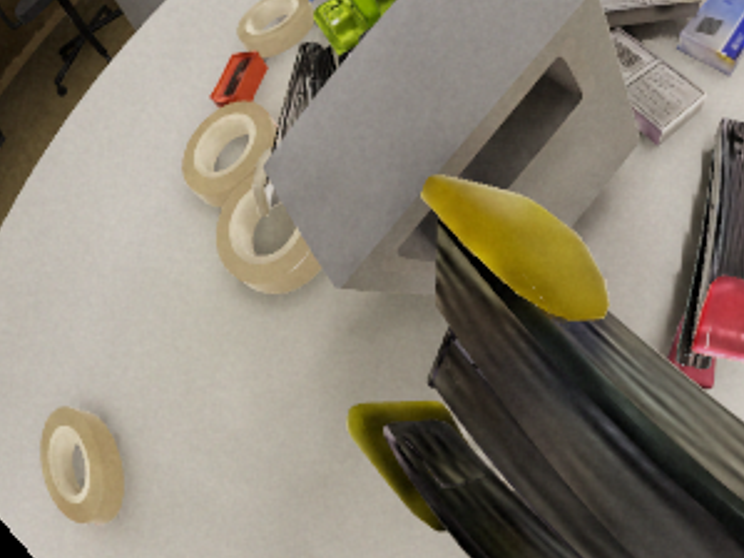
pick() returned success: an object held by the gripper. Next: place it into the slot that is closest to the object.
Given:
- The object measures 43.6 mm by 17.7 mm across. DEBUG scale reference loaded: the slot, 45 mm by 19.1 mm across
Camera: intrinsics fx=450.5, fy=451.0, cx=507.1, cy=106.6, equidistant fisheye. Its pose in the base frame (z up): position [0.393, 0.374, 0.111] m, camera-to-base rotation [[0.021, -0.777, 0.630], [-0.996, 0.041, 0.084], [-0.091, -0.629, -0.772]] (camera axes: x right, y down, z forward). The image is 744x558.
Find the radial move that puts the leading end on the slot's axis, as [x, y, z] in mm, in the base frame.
[17.9, -18.4, -6.6]

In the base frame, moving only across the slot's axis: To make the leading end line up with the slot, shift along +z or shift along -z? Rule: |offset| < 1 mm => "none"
-z

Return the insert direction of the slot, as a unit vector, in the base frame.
[0.72, 0.70, 0.00]

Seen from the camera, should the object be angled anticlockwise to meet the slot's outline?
No

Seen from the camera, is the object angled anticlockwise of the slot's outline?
Yes

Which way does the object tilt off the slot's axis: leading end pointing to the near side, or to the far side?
far side

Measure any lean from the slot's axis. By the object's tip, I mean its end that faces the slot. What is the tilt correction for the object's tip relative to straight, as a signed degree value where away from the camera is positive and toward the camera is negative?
-27°

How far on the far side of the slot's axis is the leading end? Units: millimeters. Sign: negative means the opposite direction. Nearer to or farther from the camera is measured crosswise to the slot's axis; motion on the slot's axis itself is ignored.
-10.3

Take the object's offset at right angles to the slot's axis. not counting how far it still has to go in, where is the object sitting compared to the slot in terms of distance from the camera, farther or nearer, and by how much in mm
nearer, 10.3 mm

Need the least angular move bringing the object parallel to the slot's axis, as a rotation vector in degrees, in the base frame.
[19, -19, 1]

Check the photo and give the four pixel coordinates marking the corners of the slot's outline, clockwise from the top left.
(561, 51), (584, 96), (442, 264), (389, 255)

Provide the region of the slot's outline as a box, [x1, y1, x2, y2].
[389, 51, 584, 264]

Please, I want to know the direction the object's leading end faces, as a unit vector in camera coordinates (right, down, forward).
[-0.55, -0.20, 0.81]

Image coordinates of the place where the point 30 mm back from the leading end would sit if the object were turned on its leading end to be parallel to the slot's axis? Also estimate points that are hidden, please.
(582, 472)

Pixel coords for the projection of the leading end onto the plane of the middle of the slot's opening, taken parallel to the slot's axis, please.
(371, 246)

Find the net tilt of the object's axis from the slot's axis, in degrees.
27 degrees
